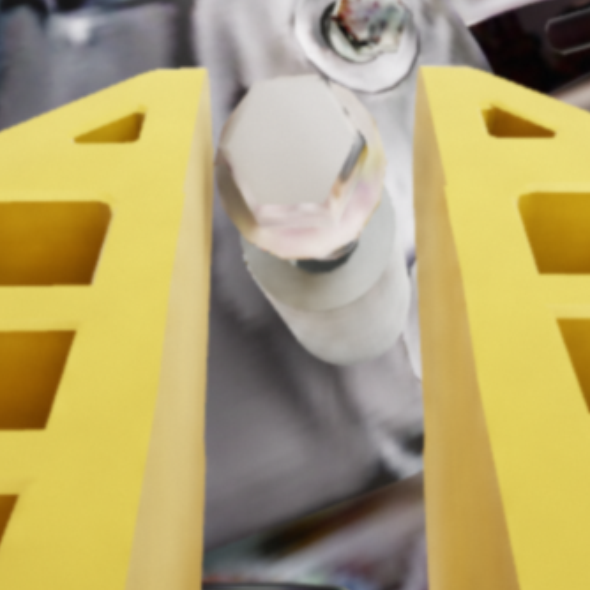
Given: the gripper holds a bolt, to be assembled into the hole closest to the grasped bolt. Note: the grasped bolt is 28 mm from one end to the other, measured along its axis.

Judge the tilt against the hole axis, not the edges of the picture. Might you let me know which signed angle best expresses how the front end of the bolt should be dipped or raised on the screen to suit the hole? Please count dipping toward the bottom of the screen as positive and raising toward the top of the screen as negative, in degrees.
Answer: +3°

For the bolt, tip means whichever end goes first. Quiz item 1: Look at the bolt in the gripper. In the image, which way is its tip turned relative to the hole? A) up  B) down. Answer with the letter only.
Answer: A

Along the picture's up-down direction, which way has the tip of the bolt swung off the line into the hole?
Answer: Upward

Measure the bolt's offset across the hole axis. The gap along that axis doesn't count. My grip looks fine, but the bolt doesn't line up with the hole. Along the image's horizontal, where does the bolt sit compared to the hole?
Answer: To the right of it.
